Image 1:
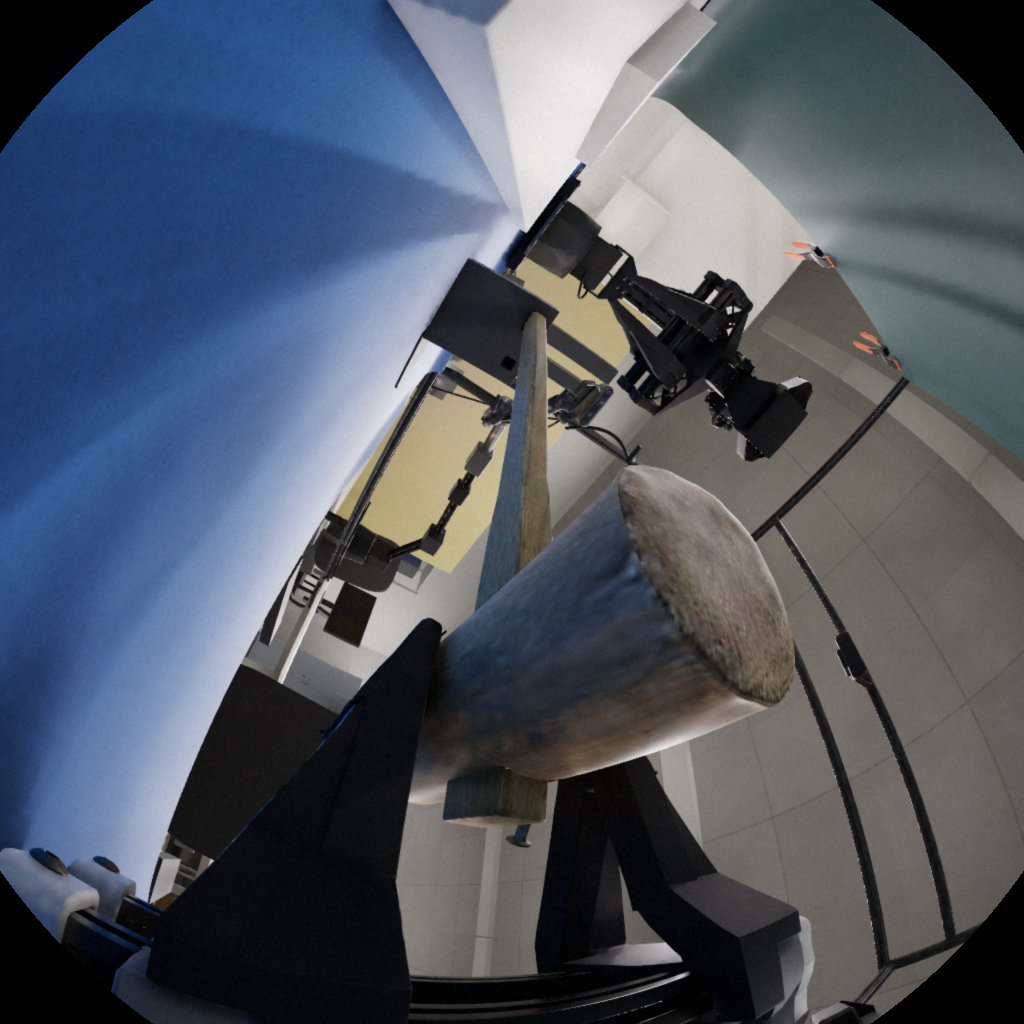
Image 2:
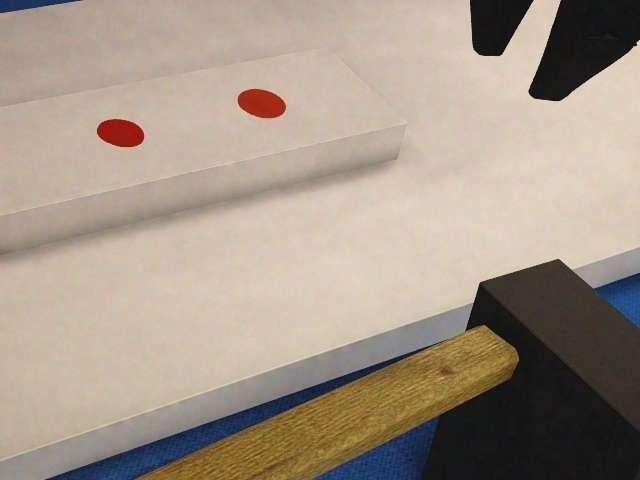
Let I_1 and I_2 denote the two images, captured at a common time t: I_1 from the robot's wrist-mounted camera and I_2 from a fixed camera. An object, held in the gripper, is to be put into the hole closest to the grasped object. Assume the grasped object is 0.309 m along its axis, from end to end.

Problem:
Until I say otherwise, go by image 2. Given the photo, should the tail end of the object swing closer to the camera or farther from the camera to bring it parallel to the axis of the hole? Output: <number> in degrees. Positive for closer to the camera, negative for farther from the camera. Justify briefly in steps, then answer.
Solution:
If it were straight, the object would be seen about 52° from end-on
It's seen about 44° from end-on
Its tail end leans 52 - 44 = 8° closer to the camera, so its leading end points farther from the camera
=> -8
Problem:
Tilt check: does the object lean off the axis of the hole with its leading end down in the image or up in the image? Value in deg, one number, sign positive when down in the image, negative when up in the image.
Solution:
-5
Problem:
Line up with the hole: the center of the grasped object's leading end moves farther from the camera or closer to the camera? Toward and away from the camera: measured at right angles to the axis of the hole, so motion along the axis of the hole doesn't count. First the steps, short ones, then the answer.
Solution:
Leading end at (495, 351), hole at (513, 355)
Gap along the axis ≈ 4.0 mm
Pushed straight in, it lands at (505, 348)
Its miss has a component of 5.1 px farther from the camera
Scale that way ≈ 2.23 px/mm
Offset = 5.1 / 2.23 = 2.3 mm
=> closer
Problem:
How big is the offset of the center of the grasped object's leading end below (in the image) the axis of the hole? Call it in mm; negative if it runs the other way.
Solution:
-2.6
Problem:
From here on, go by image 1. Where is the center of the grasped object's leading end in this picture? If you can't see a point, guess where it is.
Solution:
(535, 322)
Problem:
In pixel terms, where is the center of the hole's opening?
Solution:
(532, 326)
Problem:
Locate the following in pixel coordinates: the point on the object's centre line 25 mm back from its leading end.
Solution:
(534, 333)
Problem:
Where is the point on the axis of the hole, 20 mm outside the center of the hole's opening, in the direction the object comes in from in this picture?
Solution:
(533, 330)
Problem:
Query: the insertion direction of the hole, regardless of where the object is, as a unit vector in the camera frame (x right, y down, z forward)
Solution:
[0.02, -0.55, 0.84]
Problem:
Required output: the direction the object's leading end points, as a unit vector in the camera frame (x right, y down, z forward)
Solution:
[0.07, -0.67, 0.74]
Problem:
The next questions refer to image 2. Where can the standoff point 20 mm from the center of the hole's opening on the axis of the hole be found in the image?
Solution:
(459, 373)
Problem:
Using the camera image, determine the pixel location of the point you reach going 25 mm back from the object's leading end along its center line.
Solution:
(436, 379)
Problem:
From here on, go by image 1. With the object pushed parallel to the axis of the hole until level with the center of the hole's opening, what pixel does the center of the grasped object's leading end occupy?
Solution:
(534, 322)
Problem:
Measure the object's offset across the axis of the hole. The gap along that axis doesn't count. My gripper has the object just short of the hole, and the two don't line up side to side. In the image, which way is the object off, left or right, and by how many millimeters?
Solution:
Right, 1.7 mm
